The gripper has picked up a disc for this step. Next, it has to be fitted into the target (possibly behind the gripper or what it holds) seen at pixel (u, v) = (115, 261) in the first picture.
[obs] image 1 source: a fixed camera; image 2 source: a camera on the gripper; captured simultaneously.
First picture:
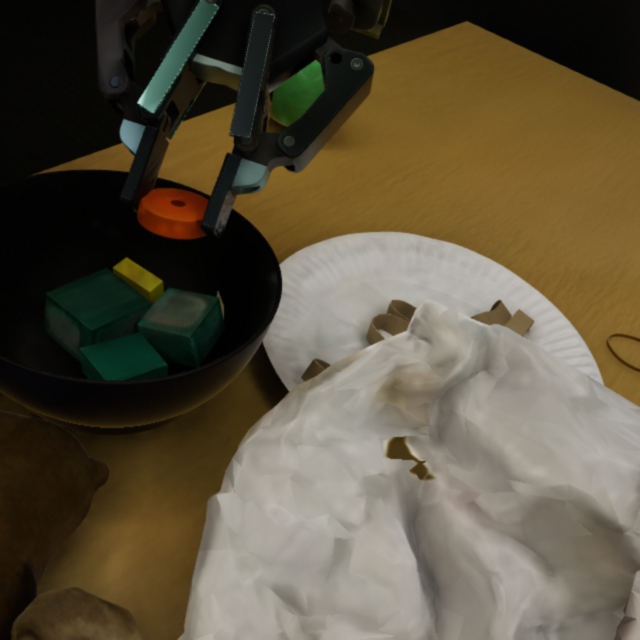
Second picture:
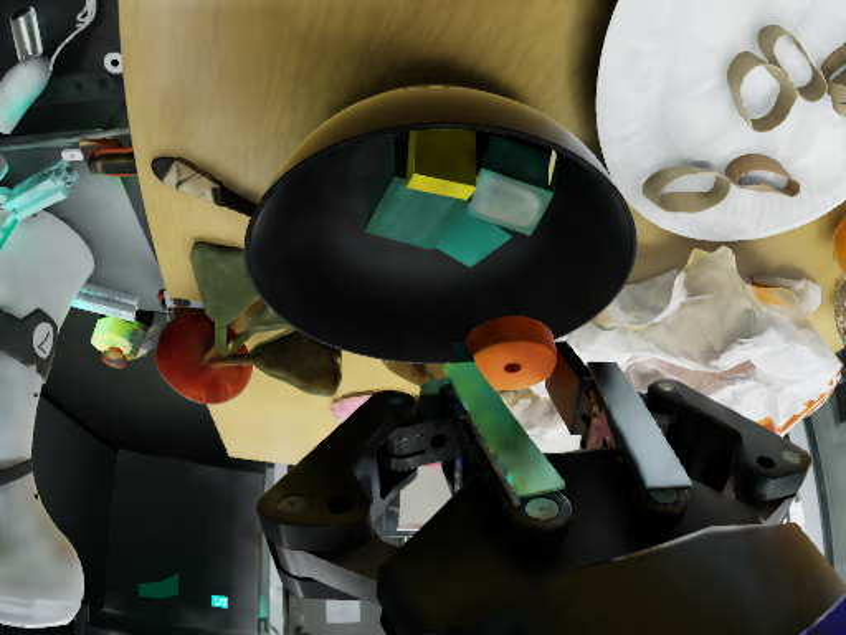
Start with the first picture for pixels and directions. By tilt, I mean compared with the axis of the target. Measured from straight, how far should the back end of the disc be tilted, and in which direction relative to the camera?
9.6°, toward the camera
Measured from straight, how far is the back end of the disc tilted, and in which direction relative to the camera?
9.6°, away from the camera
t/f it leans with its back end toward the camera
false
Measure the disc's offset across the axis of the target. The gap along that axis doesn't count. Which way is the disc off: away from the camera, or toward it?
toward
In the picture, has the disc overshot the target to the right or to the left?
It has overshot to the right.
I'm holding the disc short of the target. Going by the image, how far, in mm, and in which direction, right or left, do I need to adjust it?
25.9 mm, left
